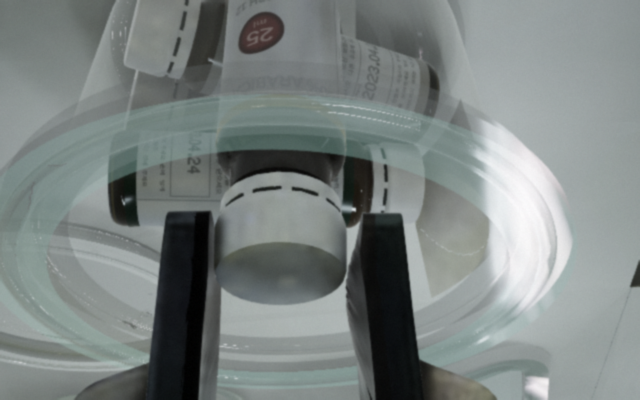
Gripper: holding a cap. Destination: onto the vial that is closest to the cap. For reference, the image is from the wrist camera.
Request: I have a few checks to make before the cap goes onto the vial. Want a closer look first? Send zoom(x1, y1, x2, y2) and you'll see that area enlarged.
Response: zoom(210, 110, 390, 290)
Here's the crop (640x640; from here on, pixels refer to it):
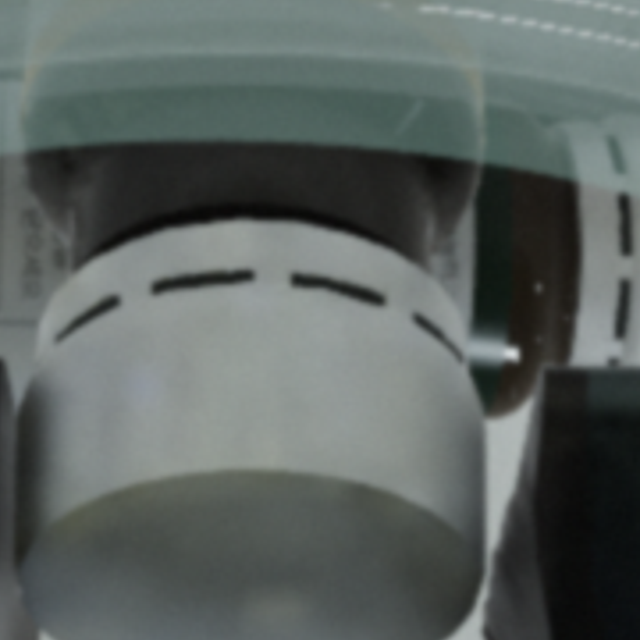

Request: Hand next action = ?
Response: Move the cap 2 mm to the far side. Then guide it straight on.
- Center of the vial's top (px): (250, 315)
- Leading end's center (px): (252, 347)
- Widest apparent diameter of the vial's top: 366 px
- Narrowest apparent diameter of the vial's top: 208 px
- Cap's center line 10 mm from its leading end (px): (251, 527)
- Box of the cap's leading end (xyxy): [38, 218, 463, 460]
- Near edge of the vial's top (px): (252, 202)
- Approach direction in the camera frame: [-0.02, -0.82, 0.57]

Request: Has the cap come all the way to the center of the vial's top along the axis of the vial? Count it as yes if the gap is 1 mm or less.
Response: No
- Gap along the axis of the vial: 3 mm
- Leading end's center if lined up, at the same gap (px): (249, 366)
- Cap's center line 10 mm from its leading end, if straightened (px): (249, 527)
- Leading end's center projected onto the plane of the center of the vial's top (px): (253, 296)
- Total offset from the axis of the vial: 2 mm
